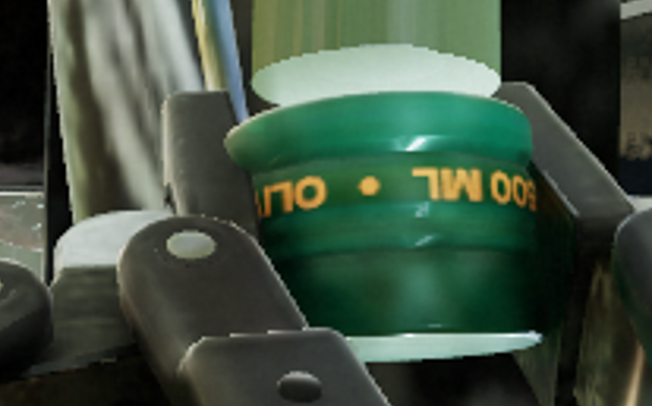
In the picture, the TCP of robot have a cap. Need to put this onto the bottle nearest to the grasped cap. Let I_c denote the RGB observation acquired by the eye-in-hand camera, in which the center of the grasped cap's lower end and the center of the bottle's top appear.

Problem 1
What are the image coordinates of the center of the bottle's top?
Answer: (373, 85)
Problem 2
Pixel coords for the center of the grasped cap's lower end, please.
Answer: (372, 126)
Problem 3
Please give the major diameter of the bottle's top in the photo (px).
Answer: 248
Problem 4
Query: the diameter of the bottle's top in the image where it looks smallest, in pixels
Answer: 68
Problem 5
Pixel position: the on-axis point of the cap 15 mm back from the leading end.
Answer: (382, 269)
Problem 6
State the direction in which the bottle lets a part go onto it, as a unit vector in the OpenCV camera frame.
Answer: [0.06, -0.98, 0.21]
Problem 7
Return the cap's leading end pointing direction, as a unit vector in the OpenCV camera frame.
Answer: [-0.02, -0.98, 0.20]
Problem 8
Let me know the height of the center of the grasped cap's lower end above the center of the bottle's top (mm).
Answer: 4.4
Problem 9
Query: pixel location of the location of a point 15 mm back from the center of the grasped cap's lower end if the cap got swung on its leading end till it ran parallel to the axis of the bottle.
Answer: (371, 269)
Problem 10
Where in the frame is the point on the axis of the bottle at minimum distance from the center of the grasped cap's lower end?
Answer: (373, 125)
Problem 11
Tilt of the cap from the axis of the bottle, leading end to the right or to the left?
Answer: Left
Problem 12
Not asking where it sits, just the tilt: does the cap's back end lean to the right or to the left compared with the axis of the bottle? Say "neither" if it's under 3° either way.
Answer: Right
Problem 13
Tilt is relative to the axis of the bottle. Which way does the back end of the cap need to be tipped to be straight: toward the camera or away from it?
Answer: The back end needs to be tipped toward the camera.
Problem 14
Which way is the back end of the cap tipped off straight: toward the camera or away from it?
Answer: The back end is tipped away from the camera.
